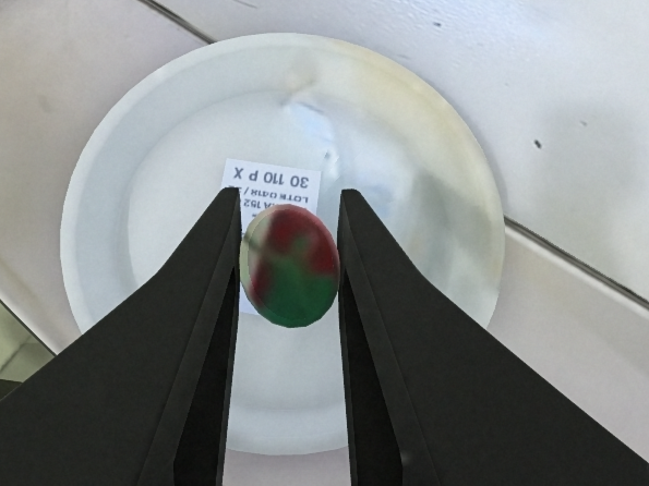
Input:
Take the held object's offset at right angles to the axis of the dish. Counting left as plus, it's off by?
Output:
-1 mm

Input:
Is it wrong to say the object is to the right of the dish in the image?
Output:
No

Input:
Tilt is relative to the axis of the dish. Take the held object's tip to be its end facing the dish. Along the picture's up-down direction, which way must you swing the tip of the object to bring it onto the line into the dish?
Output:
Downward

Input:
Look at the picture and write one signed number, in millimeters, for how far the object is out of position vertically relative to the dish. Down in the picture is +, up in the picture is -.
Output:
+16 mm
